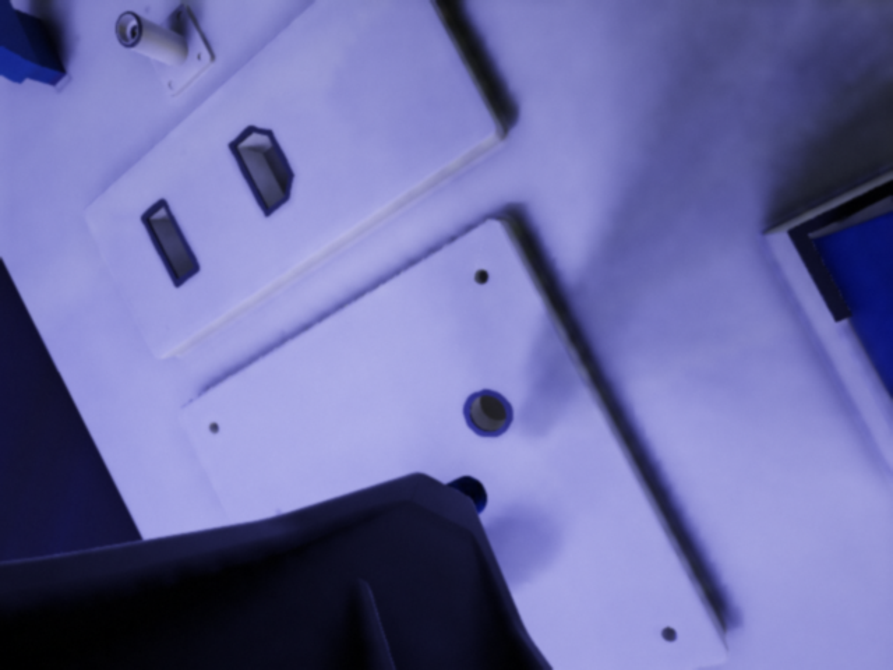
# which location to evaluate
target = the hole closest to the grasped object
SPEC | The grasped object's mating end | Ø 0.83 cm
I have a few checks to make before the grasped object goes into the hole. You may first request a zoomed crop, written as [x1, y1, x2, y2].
[350, 340, 580, 570]
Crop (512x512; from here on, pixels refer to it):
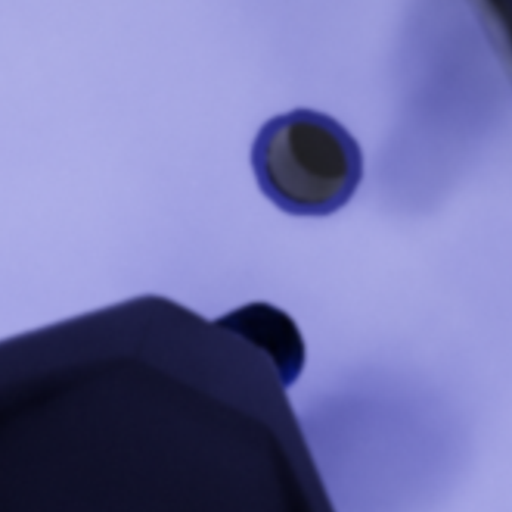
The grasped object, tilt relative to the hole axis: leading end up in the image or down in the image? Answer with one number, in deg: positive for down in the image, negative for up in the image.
8
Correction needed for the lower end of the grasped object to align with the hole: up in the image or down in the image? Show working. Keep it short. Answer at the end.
Leading end at (264, 346), hole at (305, 163)
Gap along the axis ≈ 18.9 mm
Pushed straight in, it lands at (314, 270)
Its miss has a component of 105.1 px down in the image
Scale that way ≈ 9.1 px/mm
Offset = 105.1 / 9.1 = 11.5 mm
So: up
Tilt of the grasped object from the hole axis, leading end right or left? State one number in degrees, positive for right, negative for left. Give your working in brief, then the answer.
Leading end at (264, 346)
10 mm back along its center line: (213, 376)
If it were straight, that would be at (230, 397)
The difference has a component of 18.5 px left
At about 11.44 px/mm, that's 18.5 / 11.44 = 1.6 mm
Its rear end leans asin(1.6 / 10) = 9° that way, so its leading end points right
So: 9
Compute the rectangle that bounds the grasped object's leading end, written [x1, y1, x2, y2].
[224, 301, 305, 391]
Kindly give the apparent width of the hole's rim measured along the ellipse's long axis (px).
85 px
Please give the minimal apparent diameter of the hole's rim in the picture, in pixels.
77 px
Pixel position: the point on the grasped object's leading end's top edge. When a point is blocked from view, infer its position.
(267, 301)
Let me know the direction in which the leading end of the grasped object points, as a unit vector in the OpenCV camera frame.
[0.47, 0.01, 0.88]
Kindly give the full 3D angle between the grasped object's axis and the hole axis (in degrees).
13°
